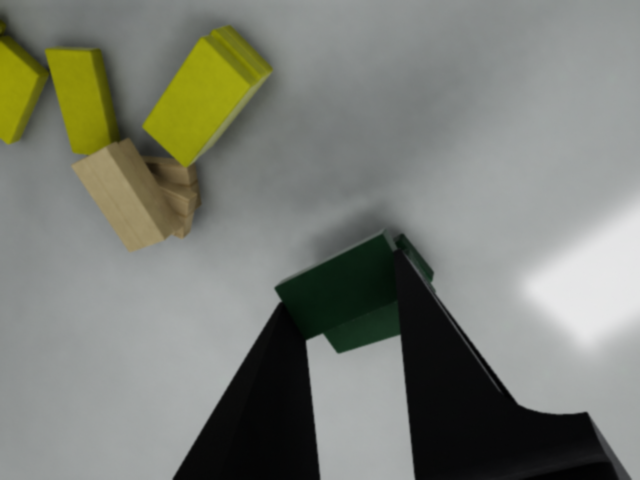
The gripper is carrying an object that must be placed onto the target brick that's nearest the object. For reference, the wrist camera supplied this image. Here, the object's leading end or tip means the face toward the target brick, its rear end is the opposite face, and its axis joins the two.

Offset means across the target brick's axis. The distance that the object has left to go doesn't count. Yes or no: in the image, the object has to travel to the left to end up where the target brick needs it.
No
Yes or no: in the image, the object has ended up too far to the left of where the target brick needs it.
Yes
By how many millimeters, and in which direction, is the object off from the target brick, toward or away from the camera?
17 mm toward the camera
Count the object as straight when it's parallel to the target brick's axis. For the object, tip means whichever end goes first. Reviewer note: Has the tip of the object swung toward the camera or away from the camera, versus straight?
The tip has swung 12° away from the camera.
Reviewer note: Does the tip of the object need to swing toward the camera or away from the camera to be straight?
The tip needs to swing 12° toward the camera.
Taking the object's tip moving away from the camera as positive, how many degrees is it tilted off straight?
12°
